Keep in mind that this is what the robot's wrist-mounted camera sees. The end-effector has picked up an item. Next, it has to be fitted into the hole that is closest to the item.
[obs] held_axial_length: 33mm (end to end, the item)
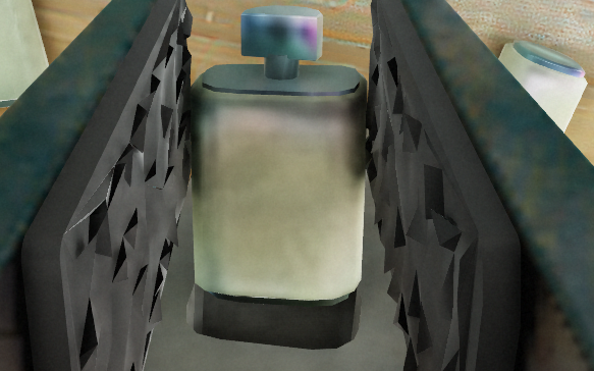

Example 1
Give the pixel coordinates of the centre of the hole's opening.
(275, 307)
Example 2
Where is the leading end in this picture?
(278, 282)
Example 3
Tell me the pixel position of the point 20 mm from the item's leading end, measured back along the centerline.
(280, 127)
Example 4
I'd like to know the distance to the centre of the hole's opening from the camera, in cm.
10.2 cm
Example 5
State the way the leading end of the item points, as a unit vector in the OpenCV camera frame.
[-0.01, 0.97, 0.26]
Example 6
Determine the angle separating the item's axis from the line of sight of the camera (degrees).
60
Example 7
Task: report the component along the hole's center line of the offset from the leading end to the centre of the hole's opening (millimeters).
3.5
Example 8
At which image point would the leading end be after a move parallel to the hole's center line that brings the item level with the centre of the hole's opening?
(276, 306)
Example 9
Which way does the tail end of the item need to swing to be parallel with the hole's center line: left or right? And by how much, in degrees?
3° right
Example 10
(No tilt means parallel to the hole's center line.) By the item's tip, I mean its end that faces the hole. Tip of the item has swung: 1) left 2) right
2
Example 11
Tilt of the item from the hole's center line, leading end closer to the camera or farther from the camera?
closer
